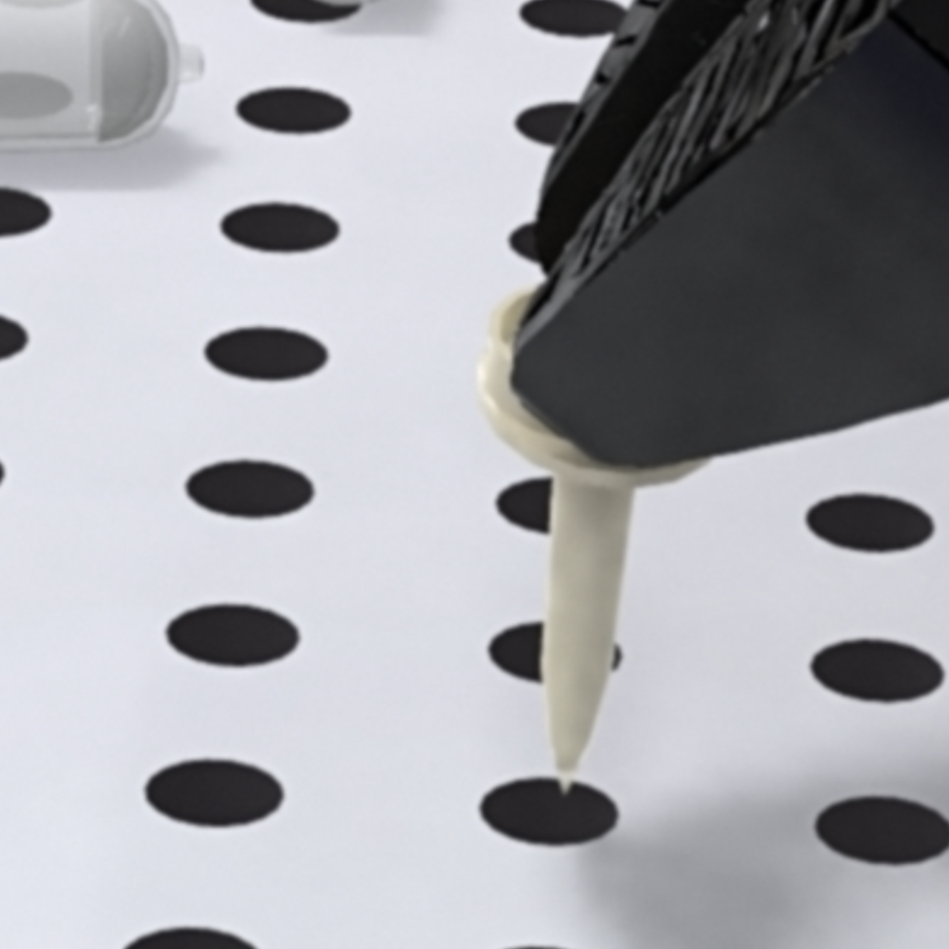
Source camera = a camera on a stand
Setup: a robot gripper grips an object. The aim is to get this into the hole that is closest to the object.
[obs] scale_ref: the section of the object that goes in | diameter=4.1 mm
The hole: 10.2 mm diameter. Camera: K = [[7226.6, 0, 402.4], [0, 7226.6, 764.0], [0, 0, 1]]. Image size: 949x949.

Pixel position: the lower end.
x=564, y=795

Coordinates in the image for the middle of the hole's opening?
x=549, y=811

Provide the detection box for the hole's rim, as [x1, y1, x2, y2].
[479, 777, 618, 846]

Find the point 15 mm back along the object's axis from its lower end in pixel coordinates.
x=581, y=618

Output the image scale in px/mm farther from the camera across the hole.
6.8

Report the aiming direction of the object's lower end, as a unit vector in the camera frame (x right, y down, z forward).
[-0.07, 0.85, 0.53]

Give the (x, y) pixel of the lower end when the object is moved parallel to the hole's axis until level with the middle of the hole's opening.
x=562, y=829

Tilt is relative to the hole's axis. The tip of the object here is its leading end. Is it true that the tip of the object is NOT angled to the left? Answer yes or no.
no

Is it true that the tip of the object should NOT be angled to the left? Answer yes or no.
yes

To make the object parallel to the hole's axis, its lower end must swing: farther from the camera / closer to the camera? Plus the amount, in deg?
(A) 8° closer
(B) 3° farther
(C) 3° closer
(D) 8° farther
C

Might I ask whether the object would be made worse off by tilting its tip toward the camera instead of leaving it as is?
No

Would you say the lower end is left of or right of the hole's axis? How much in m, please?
0.001 m right

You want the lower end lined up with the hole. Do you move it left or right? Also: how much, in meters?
0.001 m left

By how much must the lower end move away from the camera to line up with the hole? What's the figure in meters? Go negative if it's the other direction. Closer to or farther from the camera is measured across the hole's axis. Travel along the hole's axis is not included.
0.003

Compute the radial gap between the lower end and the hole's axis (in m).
0.003
